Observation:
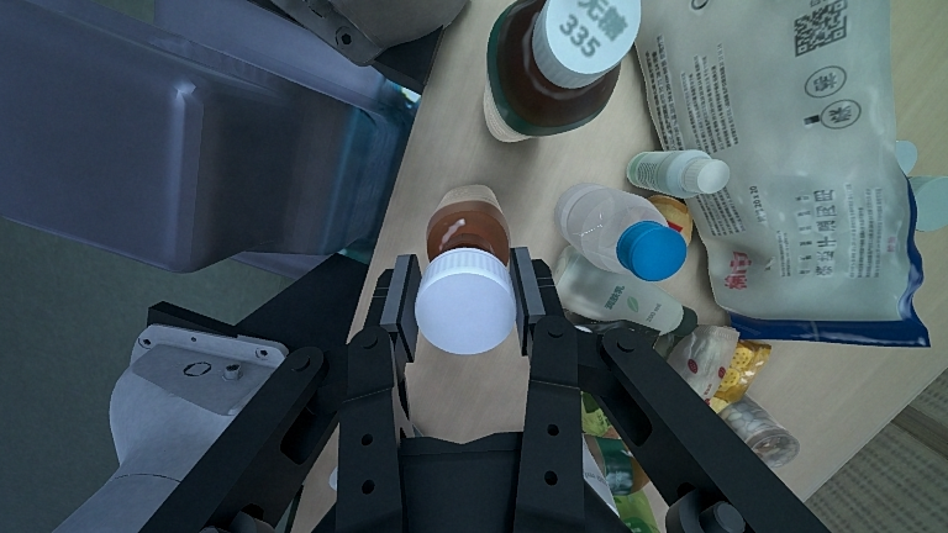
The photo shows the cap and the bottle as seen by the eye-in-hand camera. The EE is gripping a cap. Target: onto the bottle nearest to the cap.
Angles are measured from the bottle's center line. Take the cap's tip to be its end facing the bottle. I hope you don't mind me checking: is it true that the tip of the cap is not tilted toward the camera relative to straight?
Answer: No
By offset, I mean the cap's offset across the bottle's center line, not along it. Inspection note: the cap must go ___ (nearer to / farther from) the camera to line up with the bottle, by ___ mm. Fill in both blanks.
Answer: Farther from, 6.2 mm
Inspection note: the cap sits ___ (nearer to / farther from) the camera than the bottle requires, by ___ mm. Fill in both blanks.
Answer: Nearer to, 6.2 mm
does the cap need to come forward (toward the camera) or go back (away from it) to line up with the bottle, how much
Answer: back, 6.2 mm
